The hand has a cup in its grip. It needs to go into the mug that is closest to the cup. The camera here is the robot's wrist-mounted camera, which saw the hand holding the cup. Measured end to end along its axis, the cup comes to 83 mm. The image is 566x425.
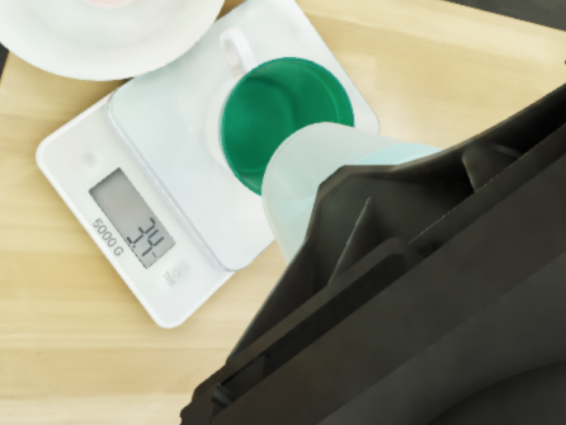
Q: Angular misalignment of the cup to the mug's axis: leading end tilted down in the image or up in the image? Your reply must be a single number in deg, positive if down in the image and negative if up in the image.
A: -10.7
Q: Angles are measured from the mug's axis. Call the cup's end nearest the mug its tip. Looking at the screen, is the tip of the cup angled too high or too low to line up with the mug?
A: Too high
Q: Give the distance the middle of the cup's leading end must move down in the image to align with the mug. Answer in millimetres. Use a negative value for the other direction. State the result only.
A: -22.6
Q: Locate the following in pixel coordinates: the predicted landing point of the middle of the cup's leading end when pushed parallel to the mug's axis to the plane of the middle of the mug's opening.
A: [292, 172]
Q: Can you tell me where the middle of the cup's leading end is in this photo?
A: [318, 182]
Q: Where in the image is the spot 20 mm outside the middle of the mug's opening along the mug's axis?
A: [303, 128]
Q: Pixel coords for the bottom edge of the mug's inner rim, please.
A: [275, 197]
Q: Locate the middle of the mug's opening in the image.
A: [291, 126]
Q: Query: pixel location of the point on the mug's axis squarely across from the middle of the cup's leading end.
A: [316, 129]
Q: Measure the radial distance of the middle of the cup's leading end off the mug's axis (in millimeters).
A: 23.4 mm
